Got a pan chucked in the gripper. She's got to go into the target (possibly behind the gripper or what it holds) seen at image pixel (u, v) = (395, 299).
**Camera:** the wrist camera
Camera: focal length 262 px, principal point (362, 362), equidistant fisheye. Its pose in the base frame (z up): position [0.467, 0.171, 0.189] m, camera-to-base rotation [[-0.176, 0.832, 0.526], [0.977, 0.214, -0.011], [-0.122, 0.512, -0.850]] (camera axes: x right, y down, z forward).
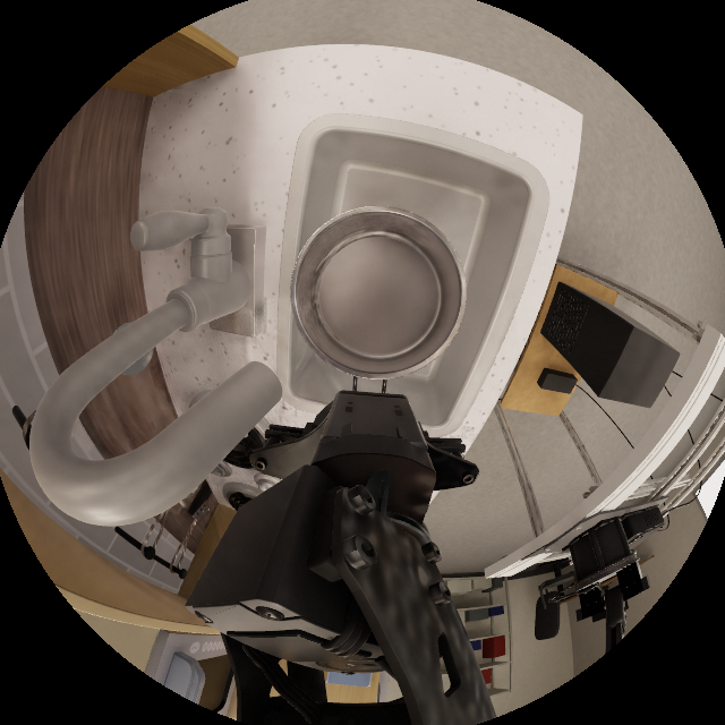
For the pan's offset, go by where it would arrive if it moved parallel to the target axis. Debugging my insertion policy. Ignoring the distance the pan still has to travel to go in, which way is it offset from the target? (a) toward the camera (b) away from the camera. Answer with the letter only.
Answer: a
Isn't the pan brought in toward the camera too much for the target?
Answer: Yes
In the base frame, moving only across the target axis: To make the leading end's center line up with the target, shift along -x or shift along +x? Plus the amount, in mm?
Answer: 8 mm +x
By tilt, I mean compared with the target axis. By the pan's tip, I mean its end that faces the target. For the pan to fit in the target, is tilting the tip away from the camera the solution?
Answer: No
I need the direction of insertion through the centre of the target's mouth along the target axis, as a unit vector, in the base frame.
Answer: [0.00, 0.00, -1.00]
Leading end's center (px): (378, 294)
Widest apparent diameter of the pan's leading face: 129 px
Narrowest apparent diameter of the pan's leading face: 126 px
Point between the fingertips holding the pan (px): (366, 414)
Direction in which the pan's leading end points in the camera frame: [0.07, -0.17, 0.98]
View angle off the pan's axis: 4.9 deg
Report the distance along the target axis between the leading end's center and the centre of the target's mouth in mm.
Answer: Can't tell exactly at this size: roughly 19 to 40 mm. A closer look would help.
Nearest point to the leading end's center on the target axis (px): (395, 310)
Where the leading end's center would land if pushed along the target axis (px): (380, 285)
